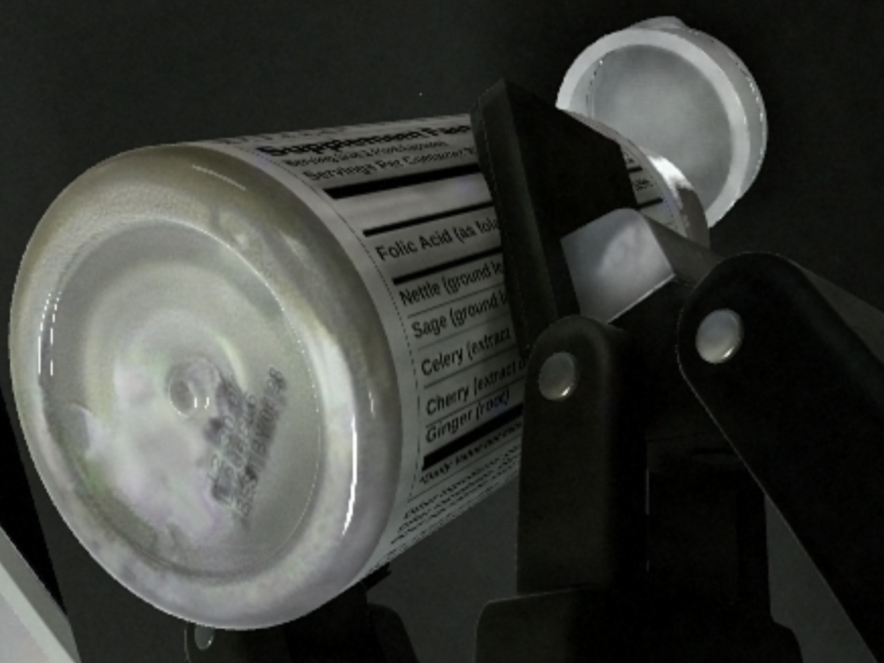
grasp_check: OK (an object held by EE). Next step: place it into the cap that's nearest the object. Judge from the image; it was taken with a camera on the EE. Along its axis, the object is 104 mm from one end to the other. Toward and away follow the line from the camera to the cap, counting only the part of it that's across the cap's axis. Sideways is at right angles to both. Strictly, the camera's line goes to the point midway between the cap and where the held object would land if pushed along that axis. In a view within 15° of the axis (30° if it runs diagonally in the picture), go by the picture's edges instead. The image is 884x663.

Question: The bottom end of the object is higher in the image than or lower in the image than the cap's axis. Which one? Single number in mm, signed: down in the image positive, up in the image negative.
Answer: +13.8

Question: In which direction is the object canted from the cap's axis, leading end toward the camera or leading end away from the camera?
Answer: Away

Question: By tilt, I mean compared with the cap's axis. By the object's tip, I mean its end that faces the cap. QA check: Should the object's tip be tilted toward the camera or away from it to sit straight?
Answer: The tip should be tilted 8° toward the camera.

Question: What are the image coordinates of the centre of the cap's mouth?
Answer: [646, 138]

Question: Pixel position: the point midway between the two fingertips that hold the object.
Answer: [403, 224]

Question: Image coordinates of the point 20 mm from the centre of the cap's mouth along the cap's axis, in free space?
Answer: [593, 164]

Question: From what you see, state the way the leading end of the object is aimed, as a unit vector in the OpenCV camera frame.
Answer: [0.44, -0.17, 0.88]

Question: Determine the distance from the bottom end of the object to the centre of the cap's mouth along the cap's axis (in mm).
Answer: 20.4

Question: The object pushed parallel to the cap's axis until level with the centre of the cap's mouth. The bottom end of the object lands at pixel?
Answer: [668, 209]

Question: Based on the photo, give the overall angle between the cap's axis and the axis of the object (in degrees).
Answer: 10
